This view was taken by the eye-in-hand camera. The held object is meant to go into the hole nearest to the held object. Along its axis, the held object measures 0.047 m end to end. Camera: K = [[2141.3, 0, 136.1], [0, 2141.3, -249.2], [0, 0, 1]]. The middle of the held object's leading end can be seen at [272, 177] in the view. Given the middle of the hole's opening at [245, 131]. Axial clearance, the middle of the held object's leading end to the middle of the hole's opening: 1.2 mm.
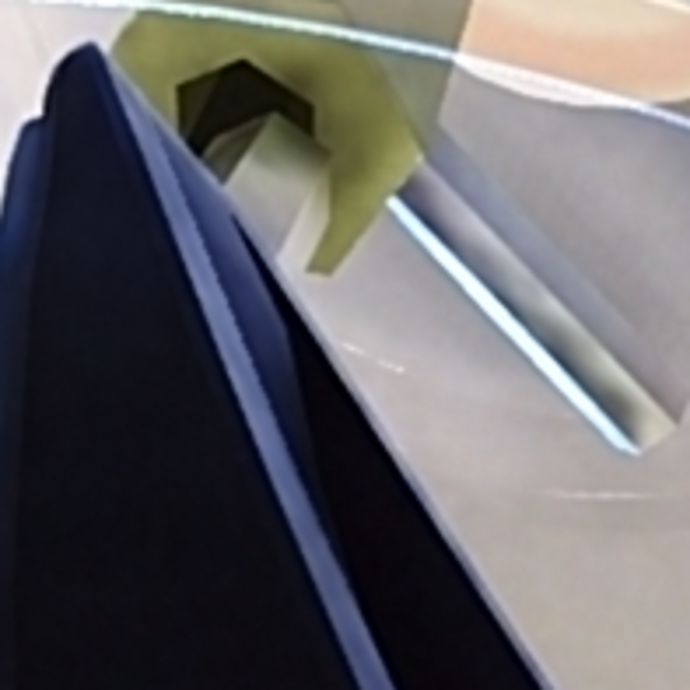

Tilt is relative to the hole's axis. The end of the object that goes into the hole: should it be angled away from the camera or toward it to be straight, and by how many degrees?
Toward the camera, 15°
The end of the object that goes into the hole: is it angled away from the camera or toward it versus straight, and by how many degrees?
Away from the camera, 15°
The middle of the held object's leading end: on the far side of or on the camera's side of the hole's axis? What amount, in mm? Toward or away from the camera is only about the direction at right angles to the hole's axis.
0.7 mm to the far side
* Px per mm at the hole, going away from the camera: 20.5
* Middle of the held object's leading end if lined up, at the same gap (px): [238, 147]
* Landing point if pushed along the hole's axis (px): [278, 162]
